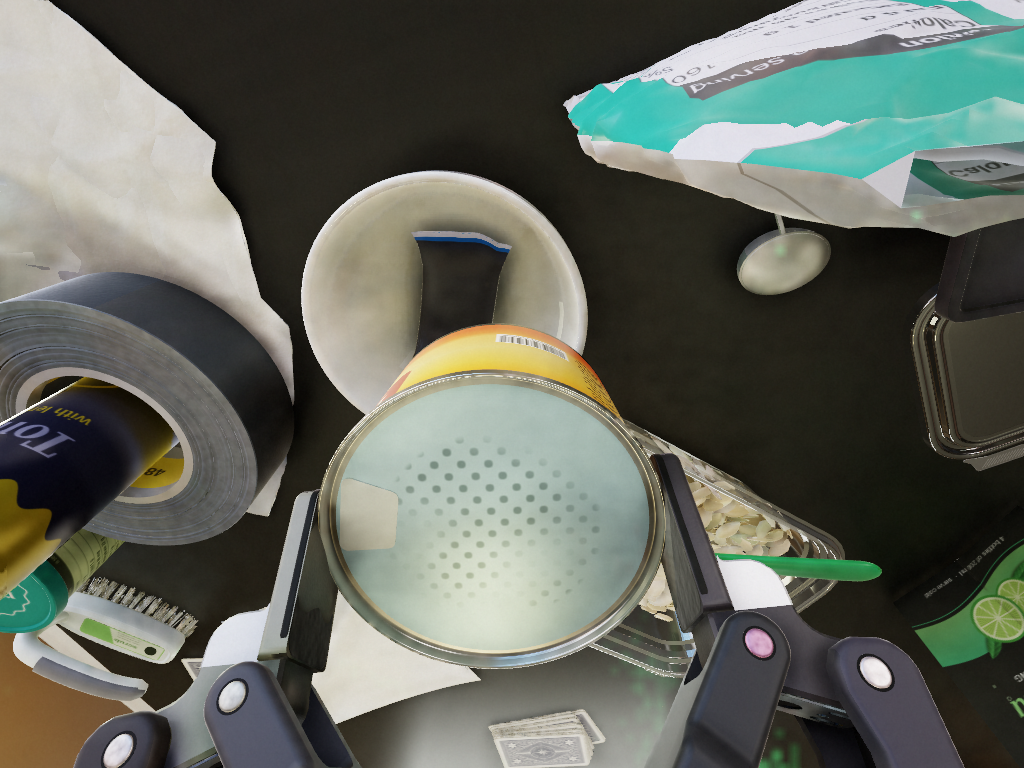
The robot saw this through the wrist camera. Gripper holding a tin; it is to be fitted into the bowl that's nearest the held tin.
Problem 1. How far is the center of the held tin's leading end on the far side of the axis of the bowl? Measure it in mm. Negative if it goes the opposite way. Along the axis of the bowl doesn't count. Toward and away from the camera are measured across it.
+21.3

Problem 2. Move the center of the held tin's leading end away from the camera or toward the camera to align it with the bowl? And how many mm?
Toward, 21.3 mm

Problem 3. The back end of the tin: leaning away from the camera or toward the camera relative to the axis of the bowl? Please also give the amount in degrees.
Toward, 9.9°

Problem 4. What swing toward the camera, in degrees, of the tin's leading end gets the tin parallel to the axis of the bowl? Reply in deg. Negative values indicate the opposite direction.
+9.9

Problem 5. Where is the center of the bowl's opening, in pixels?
[444, 328]

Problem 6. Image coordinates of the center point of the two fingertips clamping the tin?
[488, 448]

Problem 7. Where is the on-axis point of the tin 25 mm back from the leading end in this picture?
[496, 469]

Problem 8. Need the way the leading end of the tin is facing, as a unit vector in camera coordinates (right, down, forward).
[0.00, -0.32, 0.95]

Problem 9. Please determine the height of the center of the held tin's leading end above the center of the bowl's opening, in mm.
35.2 mm

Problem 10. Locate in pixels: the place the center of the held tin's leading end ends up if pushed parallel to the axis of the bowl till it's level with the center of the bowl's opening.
[503, 389]

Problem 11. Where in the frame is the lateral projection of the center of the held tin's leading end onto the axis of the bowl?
[428, 367]

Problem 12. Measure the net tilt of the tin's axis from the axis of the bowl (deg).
10.0°
